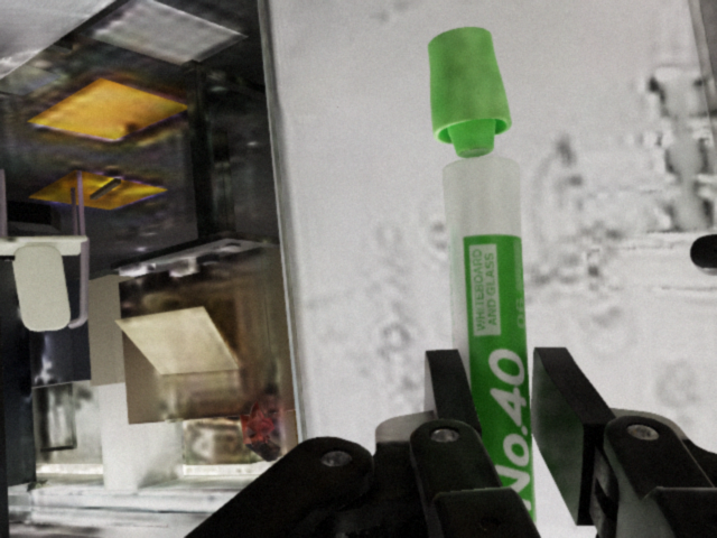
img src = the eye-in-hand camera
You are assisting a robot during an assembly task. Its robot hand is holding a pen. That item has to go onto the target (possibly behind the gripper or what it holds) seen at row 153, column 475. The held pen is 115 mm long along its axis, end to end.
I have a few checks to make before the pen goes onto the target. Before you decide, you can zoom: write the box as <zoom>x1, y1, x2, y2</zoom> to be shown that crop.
<zoom>370, 70, 580, 280</zoom>
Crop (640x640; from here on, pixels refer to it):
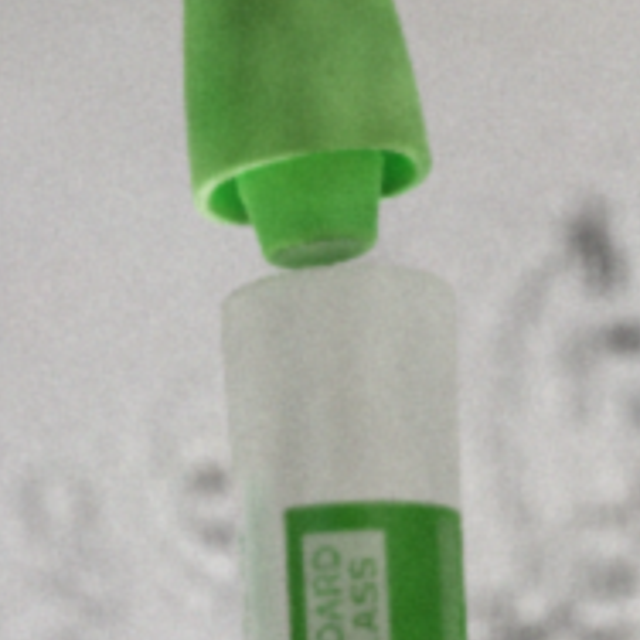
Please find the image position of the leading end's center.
(335, 295)
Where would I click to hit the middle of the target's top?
(321, 254)
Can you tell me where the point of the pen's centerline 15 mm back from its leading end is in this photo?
(345, 481)
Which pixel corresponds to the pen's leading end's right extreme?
(454, 286)
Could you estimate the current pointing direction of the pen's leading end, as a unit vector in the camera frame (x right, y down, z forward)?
[-0.02, -0.99, 0.15]
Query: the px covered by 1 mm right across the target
13.0
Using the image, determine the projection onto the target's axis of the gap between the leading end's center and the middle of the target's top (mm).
2.8
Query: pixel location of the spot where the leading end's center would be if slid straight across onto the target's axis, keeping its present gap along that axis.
(325, 288)
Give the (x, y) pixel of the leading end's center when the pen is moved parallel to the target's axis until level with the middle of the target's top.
(331, 261)
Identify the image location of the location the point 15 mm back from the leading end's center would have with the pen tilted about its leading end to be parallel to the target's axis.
(361, 481)
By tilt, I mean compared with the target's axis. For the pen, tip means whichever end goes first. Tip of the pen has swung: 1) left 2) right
2
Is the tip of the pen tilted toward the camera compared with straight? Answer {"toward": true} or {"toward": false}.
{"toward": false}
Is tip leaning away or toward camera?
away
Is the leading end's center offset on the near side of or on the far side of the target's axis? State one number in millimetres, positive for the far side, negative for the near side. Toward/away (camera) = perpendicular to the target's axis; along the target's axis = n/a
2.7
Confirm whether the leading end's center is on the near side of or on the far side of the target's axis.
Far side
